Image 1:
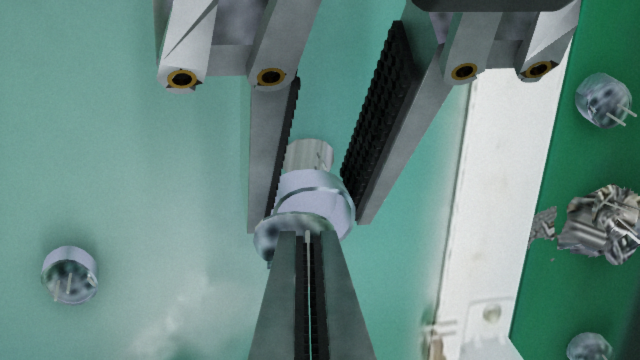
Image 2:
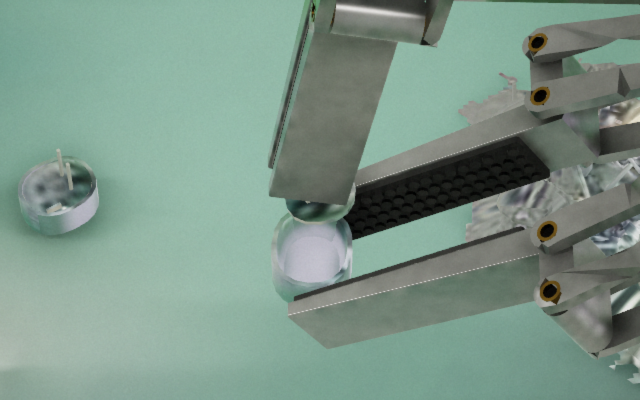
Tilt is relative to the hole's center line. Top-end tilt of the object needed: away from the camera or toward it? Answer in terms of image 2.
The top end needs tilting 11° toward the camera.

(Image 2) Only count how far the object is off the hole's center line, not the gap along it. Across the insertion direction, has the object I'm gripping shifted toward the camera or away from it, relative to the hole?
It has shifted away from the camera.

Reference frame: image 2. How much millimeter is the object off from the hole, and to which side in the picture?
2 mm to the right

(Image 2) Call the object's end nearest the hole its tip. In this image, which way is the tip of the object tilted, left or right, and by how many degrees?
Right, 8 degrees
